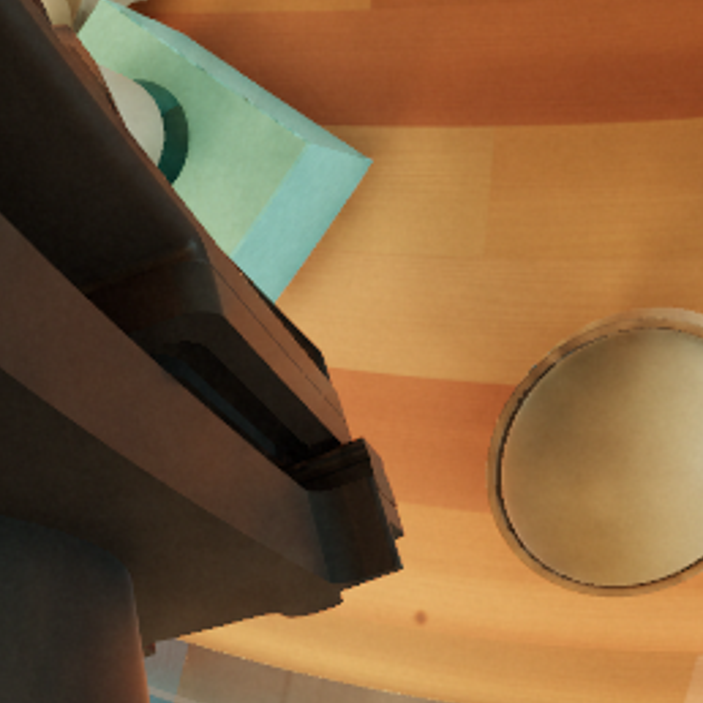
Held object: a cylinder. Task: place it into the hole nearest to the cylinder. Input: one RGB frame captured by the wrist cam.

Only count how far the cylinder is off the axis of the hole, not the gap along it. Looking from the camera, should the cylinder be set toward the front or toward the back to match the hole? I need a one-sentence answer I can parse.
It should be set toward the front.

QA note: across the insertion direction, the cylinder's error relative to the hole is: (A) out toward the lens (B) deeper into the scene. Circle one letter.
B

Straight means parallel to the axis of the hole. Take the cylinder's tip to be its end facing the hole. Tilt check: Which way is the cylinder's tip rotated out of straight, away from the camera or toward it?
The tip is rotated 15° away from the camera.

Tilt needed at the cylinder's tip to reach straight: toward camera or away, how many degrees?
Toward, 15°

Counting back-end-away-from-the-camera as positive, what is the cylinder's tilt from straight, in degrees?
-15 degrees
